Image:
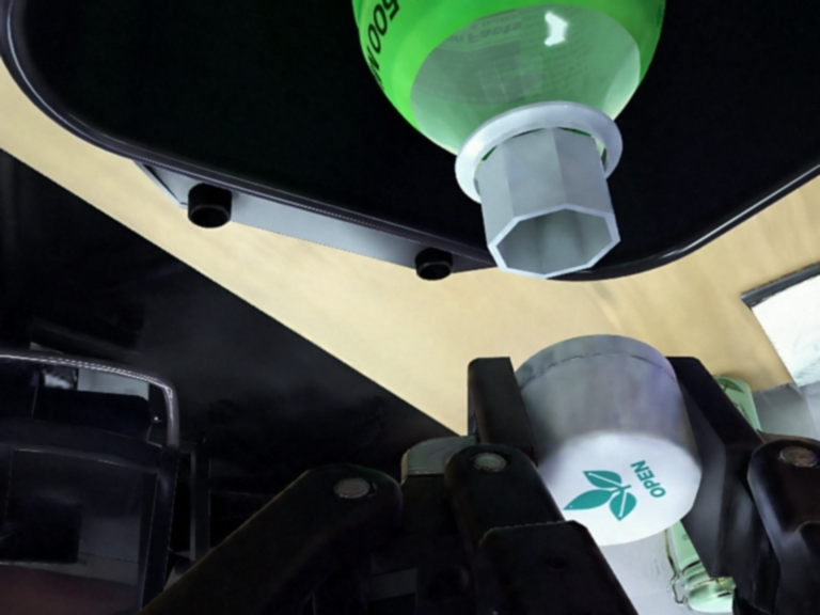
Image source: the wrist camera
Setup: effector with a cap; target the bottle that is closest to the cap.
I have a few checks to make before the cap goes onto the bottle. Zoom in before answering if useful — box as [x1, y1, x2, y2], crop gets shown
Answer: [360, 175, 800, 615]
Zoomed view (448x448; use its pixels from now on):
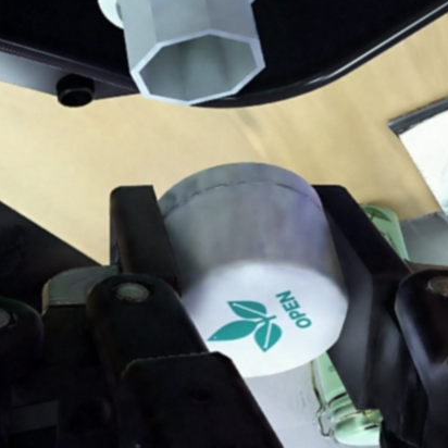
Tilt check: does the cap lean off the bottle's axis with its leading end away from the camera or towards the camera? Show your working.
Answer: If it were straight, the cap would be seen about 67° from end-on
It's seen about 48° from end-on
Its tail end leans 67 - 48 = 19° towards the camera, so its leading end points away from the camera
Final answer: away
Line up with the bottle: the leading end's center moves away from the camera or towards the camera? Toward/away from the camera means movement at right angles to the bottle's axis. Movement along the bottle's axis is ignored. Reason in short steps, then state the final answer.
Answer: Leading end at (232, 224), bottle at (198, 69)
Gap along the axis ≈ 28.5 mm
Pushed straight on, it lands at (205, 83)
Its miss has a component of 14.4 px away from the camera
Scale that way ≈ 2.91 px/mm
Offset = 14.4 / 2.91 = 4.9 mm
Final answer: towards
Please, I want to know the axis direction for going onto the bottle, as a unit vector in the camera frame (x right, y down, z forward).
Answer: [-0.08, -0.87, 0.49]
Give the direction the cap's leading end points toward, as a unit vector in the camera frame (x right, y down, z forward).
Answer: [-0.01, -0.66, 0.75]
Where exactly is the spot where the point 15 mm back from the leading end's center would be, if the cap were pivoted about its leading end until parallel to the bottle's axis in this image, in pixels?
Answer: (249, 309)
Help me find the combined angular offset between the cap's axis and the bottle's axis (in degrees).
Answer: 19
